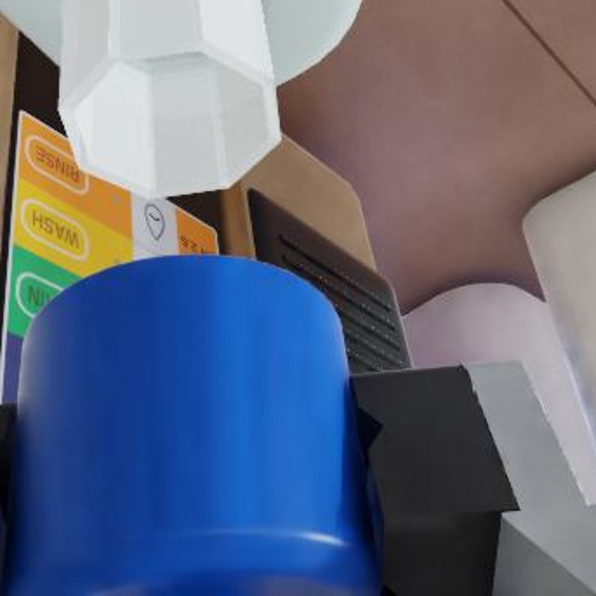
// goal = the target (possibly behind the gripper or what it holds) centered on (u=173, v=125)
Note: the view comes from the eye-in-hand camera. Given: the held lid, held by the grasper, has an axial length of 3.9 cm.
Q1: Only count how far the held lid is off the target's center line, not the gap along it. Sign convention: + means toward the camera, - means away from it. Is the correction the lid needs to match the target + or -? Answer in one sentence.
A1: The correction is +.
